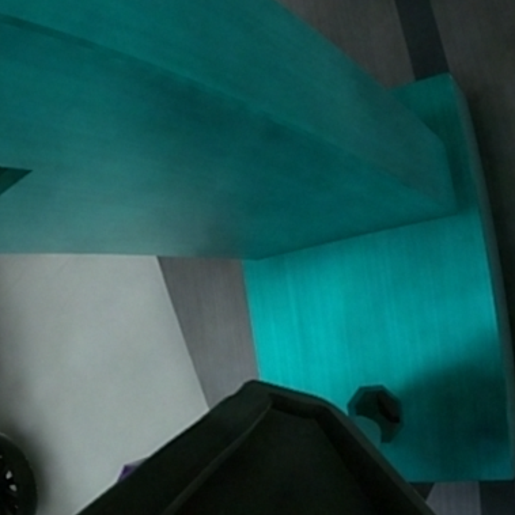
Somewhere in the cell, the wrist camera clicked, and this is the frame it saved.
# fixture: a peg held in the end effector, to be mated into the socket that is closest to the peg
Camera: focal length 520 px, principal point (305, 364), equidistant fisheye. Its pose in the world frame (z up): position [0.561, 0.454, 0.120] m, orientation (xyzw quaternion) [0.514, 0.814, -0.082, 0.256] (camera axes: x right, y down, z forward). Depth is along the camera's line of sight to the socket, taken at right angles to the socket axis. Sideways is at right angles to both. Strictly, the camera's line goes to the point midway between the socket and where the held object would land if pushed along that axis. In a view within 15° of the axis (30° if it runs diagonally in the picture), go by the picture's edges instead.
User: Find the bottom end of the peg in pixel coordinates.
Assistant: (369, 432)
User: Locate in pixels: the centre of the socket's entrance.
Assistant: (374, 414)
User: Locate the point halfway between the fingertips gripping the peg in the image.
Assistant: (179, 456)
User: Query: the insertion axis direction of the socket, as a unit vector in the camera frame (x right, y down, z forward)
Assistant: [0.50, -0.13, 0.86]
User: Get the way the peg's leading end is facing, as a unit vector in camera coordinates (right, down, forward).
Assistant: [0.49, -0.11, 0.86]
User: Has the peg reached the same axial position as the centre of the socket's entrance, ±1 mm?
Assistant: Yes
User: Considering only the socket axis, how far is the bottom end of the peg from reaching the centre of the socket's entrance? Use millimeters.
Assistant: 0.6 mm
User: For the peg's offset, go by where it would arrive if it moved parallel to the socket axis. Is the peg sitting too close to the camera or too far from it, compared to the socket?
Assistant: Too far
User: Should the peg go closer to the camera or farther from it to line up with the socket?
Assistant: Closer
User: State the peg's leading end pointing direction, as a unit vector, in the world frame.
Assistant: [0.02, 0.00, -1.00]
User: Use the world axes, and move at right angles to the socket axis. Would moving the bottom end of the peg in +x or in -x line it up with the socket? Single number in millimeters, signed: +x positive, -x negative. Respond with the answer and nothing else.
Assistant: -3.4
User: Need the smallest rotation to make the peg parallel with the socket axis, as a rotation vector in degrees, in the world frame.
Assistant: [0, 1, 0]
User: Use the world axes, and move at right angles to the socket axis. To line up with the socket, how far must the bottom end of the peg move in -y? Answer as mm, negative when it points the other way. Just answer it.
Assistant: 0.7
